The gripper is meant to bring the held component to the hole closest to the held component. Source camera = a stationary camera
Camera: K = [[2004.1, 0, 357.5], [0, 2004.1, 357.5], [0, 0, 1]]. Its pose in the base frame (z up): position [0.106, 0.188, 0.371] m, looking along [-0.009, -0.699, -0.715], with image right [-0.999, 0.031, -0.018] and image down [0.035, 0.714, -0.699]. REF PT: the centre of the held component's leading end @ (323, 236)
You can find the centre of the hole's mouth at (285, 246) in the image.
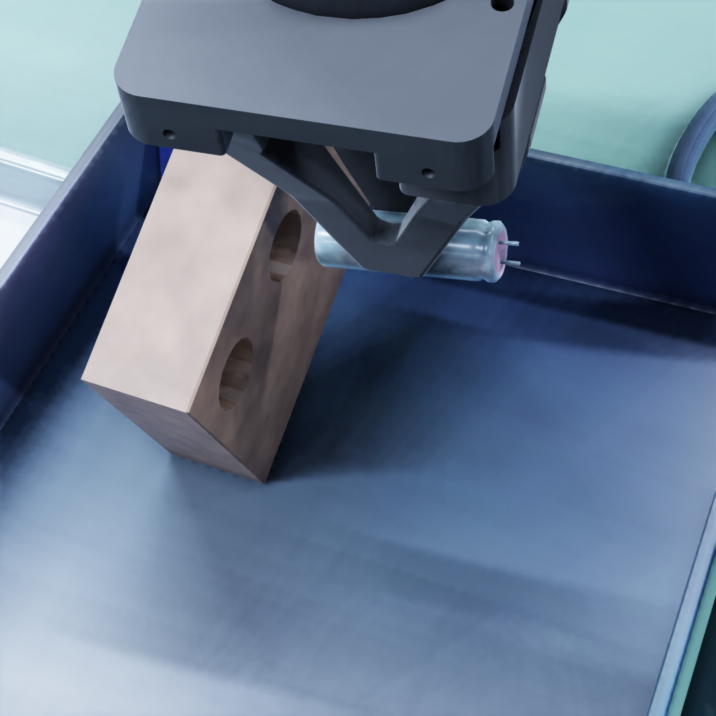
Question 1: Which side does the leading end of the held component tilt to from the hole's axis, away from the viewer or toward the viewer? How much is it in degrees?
1° away
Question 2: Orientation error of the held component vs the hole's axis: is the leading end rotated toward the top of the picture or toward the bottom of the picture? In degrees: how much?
10° down
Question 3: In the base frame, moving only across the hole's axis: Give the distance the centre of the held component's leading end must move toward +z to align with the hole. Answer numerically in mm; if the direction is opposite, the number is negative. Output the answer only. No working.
-8.0
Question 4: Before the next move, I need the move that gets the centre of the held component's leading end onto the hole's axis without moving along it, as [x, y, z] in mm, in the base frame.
[-0.6, -1.3, -8.0]
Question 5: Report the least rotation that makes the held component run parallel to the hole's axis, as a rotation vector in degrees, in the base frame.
[-3, -7, -7]
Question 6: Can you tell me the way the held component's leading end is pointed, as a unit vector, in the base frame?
[0.94, -0.32, -0.13]
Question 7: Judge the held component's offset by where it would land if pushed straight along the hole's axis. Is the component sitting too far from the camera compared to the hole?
No
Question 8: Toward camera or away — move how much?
6.7 mm away from the camera.
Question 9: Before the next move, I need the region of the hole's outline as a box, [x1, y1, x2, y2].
[268, 209, 301, 282]
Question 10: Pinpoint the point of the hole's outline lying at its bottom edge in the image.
(274, 283)
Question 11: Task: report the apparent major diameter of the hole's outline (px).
77
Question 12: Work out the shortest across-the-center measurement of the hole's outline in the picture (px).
26
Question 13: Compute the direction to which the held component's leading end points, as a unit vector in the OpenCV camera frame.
[-0.95, -0.10, 0.30]
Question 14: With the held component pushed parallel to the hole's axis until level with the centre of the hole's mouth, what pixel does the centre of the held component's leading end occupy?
(280, 224)
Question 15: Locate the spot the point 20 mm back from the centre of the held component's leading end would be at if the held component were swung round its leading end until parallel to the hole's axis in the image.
(406, 259)
